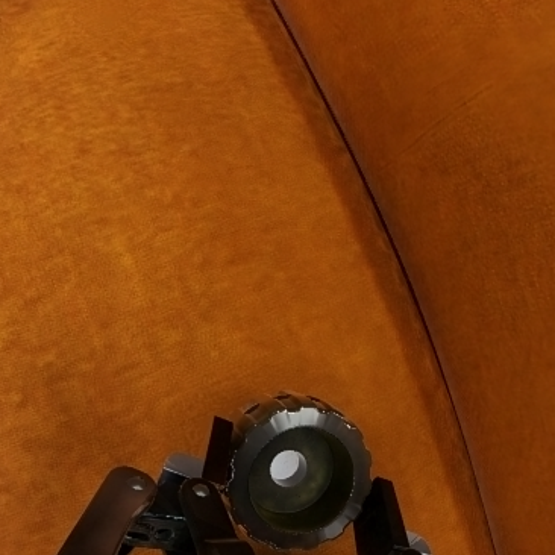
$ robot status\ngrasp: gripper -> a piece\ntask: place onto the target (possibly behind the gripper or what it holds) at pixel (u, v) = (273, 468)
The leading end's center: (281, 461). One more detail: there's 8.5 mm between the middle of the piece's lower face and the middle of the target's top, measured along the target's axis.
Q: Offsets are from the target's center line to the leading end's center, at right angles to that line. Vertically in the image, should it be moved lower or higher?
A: Lower
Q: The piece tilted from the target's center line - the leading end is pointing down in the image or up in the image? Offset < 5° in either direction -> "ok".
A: ok
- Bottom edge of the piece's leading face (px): (280, 528)
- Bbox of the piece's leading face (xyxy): [209, 390, 347, 528]
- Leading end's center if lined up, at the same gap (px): (278, 472)
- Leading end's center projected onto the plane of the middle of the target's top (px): (276, 457)
